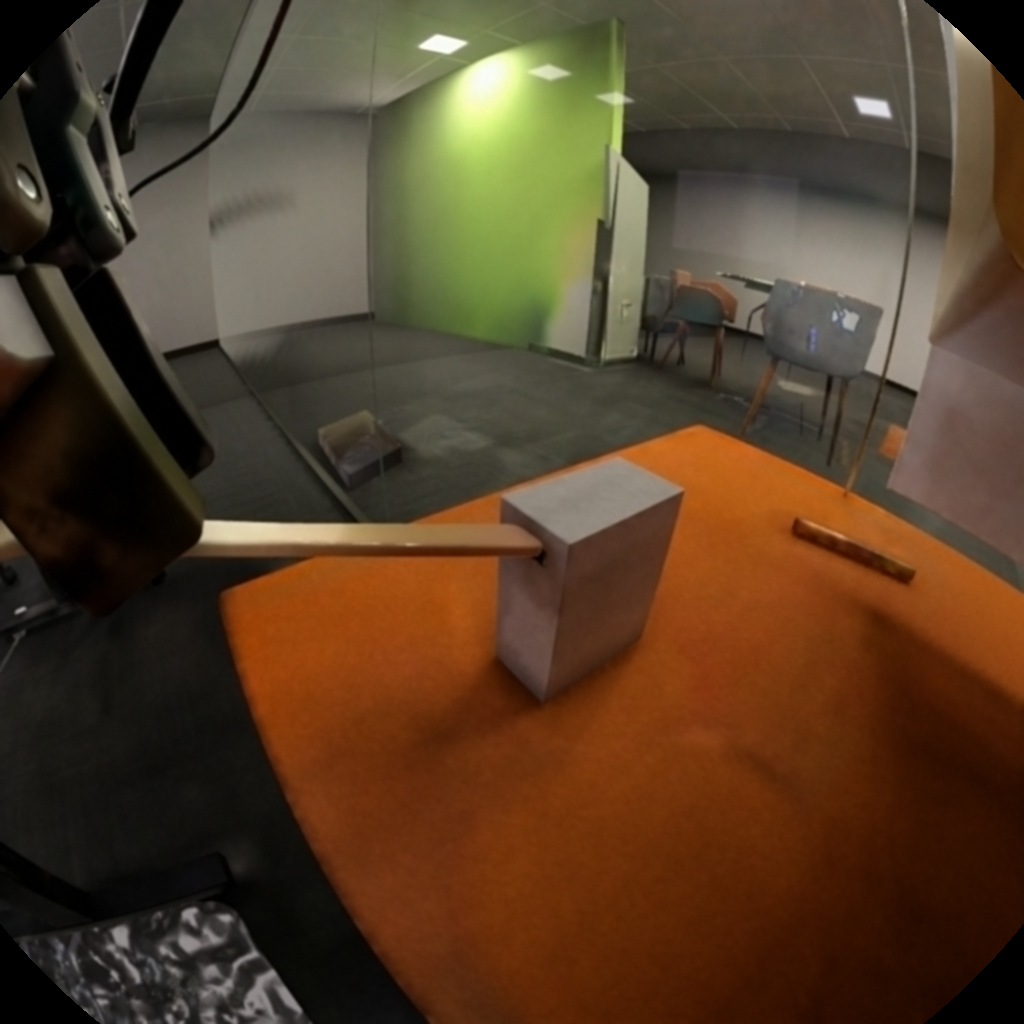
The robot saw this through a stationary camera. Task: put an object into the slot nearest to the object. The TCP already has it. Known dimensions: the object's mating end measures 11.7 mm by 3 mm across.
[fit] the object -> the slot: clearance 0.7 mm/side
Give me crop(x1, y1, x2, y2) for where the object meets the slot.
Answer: crop(380, 470, 590, 680)
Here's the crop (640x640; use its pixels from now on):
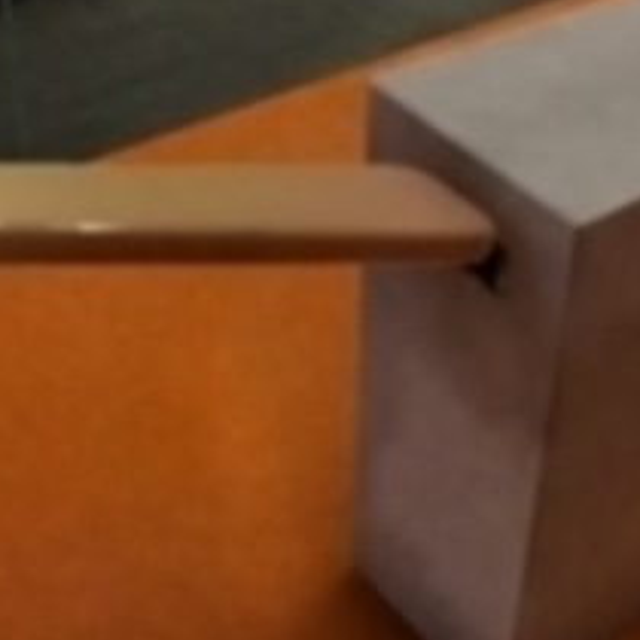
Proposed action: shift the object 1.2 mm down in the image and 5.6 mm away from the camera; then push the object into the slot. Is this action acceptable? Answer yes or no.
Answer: No. Tilt the object's tail end 15° down in the image and 16° away from the camera, pivoting on its leading end. Then make that move, and push it straight in.
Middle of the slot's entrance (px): (448, 232)
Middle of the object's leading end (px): (457, 213)
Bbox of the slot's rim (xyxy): [399, 174, 501, 293]
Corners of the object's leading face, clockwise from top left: (422, 165), (509, 229), (495, 262), (410, 197)
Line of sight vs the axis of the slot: 57°
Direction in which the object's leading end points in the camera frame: [0.71, 0.04, 0.70]
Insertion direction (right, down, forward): [0.79, -0.29, 0.54]
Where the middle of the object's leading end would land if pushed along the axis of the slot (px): (476, 205)
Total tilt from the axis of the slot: 21°
